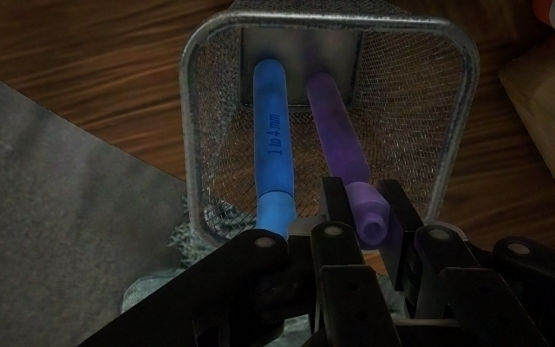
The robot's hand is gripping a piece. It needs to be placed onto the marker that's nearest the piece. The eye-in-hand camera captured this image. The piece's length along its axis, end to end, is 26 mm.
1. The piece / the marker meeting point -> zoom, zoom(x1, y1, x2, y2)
zoom(270, 90, 500, 320)
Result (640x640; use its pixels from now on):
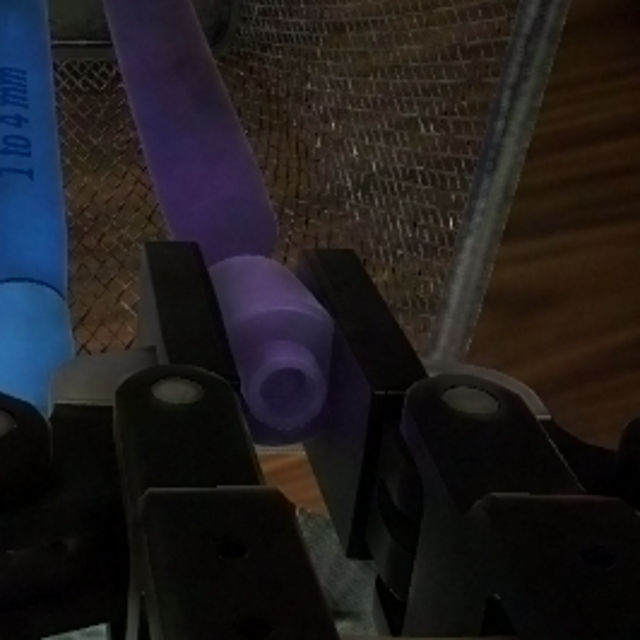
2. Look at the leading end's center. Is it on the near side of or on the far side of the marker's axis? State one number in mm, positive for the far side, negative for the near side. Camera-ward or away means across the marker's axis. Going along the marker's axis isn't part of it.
-9.1
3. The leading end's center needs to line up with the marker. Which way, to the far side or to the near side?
Far side
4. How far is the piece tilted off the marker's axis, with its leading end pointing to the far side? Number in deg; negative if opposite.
17
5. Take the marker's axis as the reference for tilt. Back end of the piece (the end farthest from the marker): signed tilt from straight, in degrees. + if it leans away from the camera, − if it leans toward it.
-17°
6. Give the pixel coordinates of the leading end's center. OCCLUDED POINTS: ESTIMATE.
x=244, y=310
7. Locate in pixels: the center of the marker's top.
x=227, y=237
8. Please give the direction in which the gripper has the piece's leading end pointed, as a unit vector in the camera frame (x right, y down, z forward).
[-0.01, -0.30, 0.95]
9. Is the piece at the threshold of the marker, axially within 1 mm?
No
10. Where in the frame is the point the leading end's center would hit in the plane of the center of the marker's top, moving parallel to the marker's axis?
x=207, y=191
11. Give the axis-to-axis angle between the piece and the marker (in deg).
17°
